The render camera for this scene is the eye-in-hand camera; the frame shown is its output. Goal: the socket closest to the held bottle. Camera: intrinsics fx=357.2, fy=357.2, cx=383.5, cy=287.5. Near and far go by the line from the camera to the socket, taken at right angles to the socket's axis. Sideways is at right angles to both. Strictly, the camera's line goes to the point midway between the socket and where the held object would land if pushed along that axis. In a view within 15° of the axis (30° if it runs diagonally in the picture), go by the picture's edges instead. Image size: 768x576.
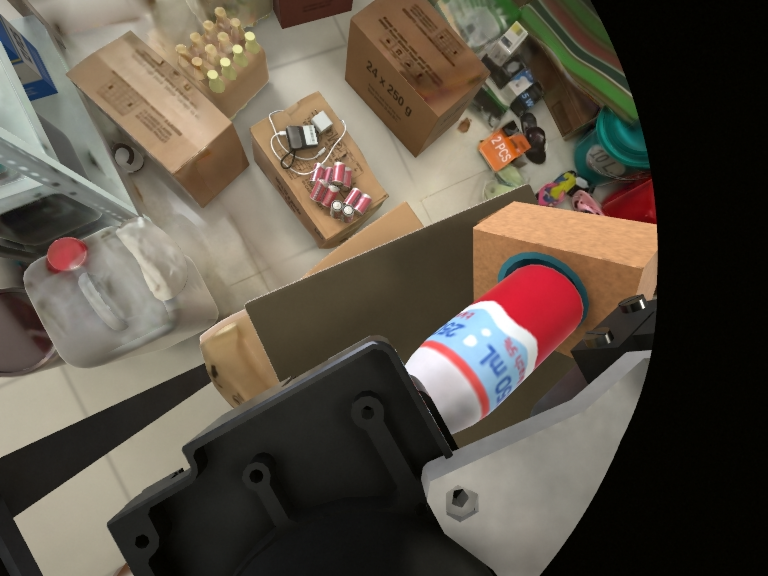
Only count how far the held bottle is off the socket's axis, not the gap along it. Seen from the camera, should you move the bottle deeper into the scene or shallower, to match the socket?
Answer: Deeper
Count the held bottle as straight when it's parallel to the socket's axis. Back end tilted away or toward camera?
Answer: away
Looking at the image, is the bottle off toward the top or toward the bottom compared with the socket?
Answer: It's off toward the bottom of the image.
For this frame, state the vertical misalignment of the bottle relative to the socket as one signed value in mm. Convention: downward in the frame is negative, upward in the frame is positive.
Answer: -4 mm
